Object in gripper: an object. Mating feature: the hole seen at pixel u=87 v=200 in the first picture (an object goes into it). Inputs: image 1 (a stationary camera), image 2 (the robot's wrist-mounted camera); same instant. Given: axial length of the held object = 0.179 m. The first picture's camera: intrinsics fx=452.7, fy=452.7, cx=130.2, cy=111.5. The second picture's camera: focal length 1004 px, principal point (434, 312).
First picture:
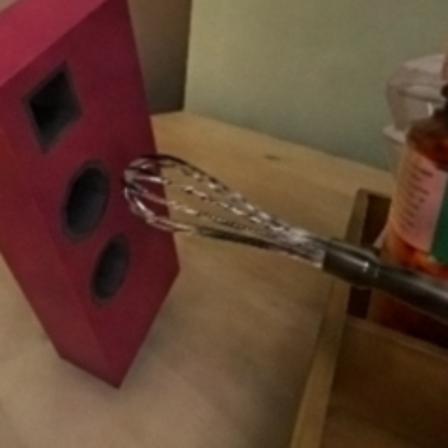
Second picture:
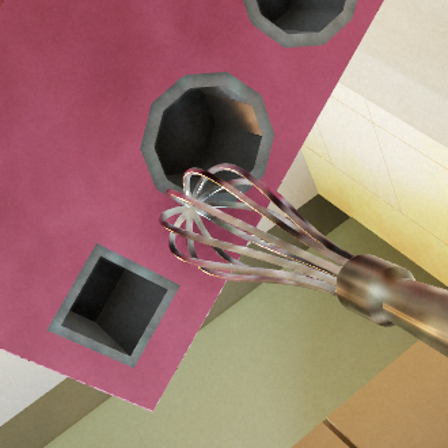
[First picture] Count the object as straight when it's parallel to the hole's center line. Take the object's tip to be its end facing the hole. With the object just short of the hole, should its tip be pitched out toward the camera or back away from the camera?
Out toward the camera
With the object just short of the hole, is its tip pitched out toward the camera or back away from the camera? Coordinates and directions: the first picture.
Back away from the camera
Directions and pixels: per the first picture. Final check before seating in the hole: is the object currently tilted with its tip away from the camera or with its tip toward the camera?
It is tilted with its tip 2.0° away from the camera.
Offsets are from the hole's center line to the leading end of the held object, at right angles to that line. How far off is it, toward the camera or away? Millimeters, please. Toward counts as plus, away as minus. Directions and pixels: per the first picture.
+8.8 mm
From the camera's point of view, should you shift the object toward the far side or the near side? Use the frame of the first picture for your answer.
The far side
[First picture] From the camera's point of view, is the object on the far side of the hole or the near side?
The near side
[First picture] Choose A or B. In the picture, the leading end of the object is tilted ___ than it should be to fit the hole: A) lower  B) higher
B
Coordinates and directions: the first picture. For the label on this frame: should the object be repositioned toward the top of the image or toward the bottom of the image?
Bottom
